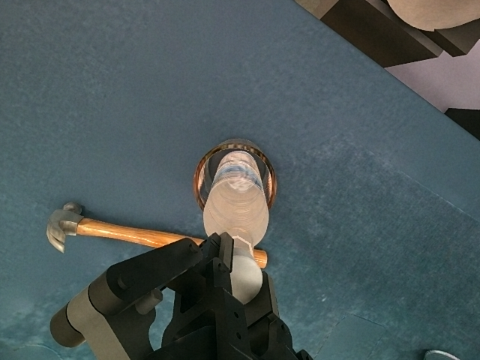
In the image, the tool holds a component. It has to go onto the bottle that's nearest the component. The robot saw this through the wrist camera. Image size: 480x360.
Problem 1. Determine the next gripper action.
Tilt the component's rear end 11° left and 8° away from the camera, pivoting on its leading end. Move the component 6.6 mm towards the camera. Then slide it straight on.

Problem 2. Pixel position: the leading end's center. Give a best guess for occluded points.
(232, 271)

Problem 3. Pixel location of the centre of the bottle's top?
(234, 253)

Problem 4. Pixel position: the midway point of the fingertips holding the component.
(236, 269)

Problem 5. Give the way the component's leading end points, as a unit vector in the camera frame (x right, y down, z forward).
[-0.19, -0.13, 0.97]

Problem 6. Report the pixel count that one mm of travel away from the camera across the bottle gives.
1.4

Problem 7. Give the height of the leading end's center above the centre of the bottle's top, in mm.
10.1 mm

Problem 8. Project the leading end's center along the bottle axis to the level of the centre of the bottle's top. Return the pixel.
(233, 263)
